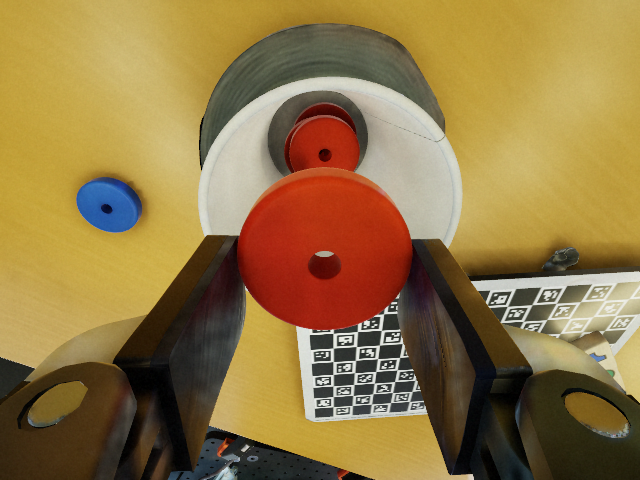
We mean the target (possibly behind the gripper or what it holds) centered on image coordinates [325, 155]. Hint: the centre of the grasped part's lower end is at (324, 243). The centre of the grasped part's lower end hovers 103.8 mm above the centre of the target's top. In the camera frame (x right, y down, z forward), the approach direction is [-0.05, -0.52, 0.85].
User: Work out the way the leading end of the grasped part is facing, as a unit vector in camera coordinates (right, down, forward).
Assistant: [0.00, -0.45, 0.89]
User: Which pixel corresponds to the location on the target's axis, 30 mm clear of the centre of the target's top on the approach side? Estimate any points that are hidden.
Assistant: (329, 175)
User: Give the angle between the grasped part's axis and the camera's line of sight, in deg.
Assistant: 28
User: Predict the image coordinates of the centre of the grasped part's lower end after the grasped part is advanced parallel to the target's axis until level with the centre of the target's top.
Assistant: (310, 133)
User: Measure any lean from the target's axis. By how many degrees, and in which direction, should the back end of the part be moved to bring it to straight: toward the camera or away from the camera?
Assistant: 5°, away from the camera
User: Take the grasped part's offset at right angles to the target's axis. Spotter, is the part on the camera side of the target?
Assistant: Yes
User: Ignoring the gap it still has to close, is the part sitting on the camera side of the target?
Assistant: Yes
